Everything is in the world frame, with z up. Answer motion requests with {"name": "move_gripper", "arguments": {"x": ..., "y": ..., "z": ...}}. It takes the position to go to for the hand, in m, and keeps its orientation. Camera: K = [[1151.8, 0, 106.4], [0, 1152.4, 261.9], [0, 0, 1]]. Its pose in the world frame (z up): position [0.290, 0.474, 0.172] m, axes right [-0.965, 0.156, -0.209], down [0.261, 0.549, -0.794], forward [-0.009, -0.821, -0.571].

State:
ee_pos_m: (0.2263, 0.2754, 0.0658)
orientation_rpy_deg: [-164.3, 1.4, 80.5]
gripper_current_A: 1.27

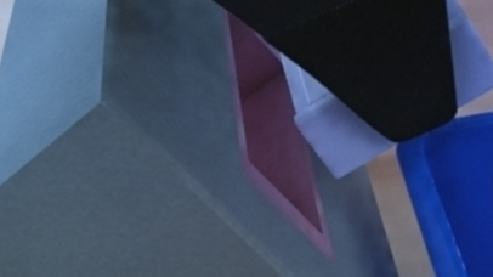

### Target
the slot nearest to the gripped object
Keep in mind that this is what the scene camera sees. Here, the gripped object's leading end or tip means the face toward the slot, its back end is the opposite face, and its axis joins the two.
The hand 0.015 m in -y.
{"name": "move_gripper", "arguments": {"x": 0.2263, "y": 0.2604, "z": 0.0658}}

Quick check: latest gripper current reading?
1.27 A
